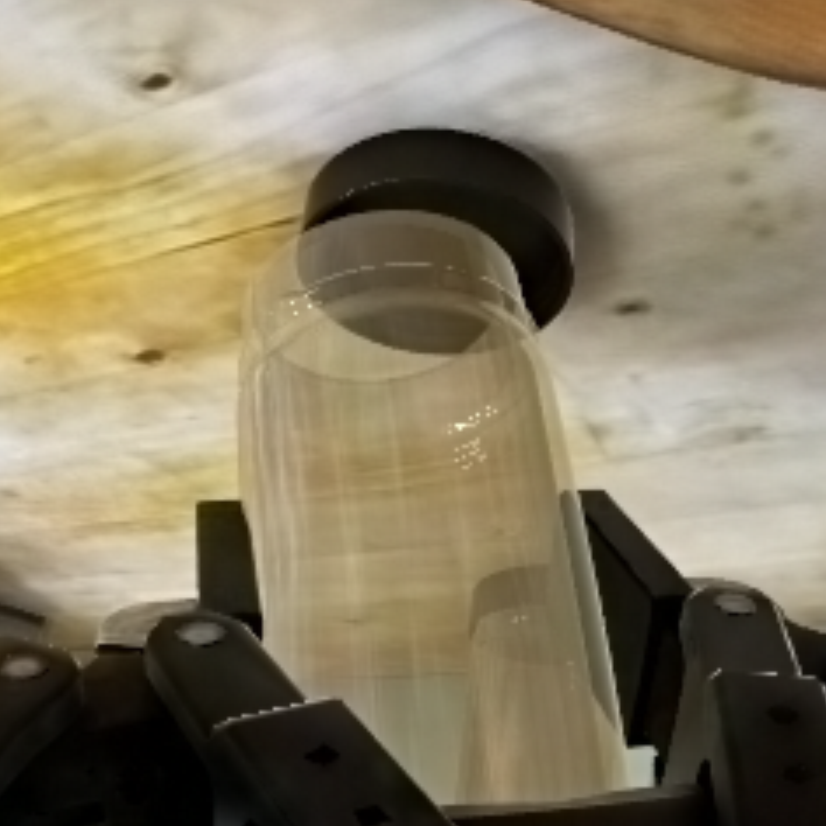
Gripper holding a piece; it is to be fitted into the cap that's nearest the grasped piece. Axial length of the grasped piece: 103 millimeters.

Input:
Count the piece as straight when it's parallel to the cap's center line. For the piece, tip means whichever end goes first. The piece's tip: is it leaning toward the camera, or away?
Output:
away
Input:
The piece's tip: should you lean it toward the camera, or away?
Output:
toward
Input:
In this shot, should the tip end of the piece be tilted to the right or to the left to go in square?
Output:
It should be tilted to the right.
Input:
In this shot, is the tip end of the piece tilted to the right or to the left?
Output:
It's tilted to the left.
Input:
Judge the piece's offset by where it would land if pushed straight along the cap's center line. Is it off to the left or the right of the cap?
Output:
left
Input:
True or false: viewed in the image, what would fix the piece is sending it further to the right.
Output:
True
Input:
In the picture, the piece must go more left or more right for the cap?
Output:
More right
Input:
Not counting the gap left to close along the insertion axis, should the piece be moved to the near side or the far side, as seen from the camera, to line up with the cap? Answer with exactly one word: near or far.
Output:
far
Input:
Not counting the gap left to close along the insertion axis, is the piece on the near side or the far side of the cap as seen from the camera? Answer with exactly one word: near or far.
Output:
near
